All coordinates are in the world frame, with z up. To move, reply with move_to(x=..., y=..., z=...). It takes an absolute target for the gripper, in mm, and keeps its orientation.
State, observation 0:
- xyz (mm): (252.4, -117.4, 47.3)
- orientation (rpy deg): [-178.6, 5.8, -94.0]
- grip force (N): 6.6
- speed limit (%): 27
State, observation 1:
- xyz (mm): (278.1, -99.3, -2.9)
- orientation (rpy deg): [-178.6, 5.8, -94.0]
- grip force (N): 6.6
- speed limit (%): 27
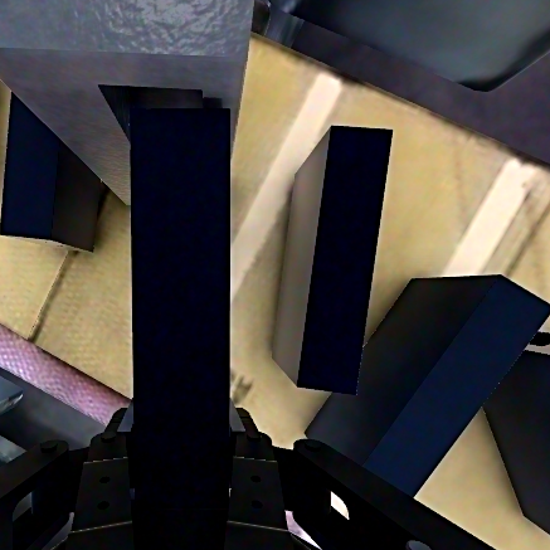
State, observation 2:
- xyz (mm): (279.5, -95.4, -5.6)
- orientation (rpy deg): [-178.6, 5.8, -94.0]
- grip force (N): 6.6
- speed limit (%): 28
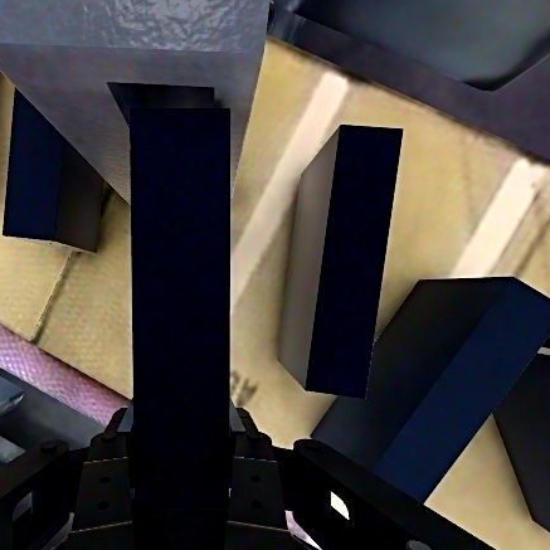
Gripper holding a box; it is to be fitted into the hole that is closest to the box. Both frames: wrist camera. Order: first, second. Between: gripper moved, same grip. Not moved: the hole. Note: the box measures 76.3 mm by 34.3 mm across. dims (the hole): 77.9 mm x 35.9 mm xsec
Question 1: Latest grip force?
6.6 N

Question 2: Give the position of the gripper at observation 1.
(278.1, -99.3, -2.9)
